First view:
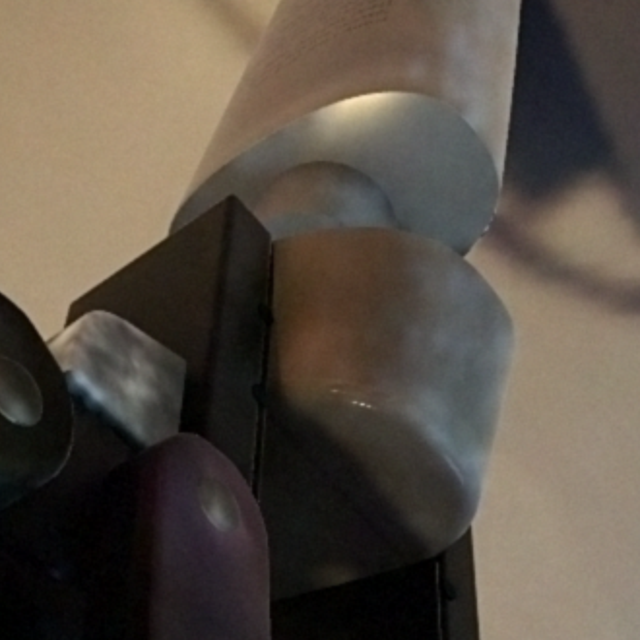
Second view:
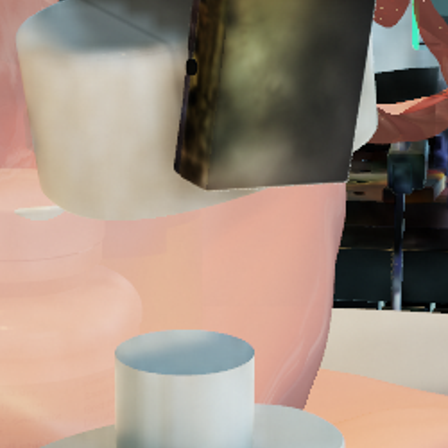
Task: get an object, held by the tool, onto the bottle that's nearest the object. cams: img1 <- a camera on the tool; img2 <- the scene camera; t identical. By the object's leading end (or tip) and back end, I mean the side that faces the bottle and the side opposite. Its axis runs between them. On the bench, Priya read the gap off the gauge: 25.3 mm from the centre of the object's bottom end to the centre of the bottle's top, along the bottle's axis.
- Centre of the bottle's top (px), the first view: (308, 280)
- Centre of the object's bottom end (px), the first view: (301, 356)
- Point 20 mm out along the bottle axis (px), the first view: (280, 373)
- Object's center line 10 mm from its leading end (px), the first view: (275, 427)
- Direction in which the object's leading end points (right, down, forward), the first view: [0.29, -0.71, 0.64]
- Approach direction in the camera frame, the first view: [0.20, -0.56, 0.80]
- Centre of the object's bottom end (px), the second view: (214, 151)
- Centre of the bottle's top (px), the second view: (185, 351)
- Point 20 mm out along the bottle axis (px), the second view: (185, 202)
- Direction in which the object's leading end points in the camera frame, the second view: [0.04, 0.87, 0.49]
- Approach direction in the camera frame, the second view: [-0.05, 0.96, 0.29]
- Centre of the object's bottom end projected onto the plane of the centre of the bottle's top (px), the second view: (212, 337)
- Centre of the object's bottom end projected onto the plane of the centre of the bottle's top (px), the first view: (334, 237)

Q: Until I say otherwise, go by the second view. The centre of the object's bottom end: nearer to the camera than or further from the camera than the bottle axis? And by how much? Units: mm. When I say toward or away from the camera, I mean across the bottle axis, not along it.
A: Further, 6 mm

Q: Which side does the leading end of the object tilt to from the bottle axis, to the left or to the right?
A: Right

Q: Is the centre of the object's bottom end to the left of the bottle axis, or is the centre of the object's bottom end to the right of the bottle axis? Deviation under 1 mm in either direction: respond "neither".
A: Right

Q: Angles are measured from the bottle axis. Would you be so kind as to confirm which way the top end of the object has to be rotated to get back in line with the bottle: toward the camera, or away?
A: Away
